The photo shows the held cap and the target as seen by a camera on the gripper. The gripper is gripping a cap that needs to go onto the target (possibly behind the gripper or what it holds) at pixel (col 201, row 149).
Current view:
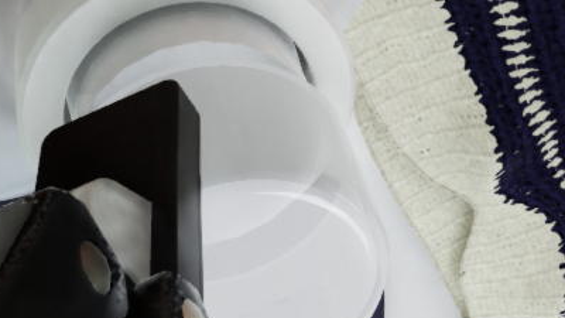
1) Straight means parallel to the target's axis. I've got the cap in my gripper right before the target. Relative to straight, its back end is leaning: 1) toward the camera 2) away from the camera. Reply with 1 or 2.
2
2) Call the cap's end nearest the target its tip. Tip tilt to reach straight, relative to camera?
3° away from the camera.
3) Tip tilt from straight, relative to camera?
3° toward the camera.
